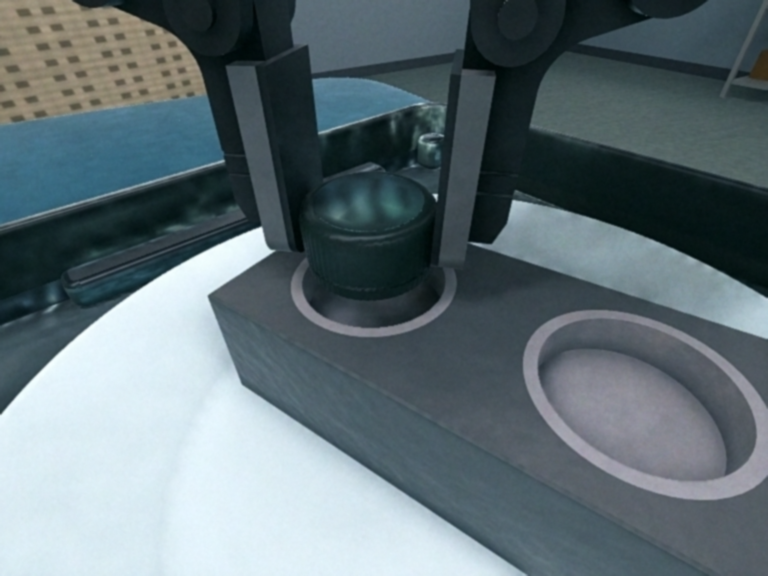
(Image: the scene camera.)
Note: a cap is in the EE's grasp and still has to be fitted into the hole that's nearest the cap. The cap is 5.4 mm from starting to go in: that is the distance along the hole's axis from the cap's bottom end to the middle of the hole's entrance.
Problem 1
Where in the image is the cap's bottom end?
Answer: x=371, y=258
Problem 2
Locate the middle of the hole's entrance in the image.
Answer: x=373, y=277
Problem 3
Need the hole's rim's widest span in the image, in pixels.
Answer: 143 px
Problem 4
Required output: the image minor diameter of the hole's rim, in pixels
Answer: 89 px
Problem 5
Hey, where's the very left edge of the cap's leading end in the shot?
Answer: x=309, y=261
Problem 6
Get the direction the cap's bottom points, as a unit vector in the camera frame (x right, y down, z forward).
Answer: [0.01, 0.74, 0.68]
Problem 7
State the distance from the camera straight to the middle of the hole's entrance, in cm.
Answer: 9.9 cm
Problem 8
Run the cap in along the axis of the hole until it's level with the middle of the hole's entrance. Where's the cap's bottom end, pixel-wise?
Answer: x=372, y=277
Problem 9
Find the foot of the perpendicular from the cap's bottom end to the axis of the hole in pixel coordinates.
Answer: x=372, y=259
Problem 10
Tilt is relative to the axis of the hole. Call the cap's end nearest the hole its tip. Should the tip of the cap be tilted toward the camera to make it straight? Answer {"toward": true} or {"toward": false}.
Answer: {"toward": true}
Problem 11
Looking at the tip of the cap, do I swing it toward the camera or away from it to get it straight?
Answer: Toward
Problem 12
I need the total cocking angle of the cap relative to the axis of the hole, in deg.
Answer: 3.2°
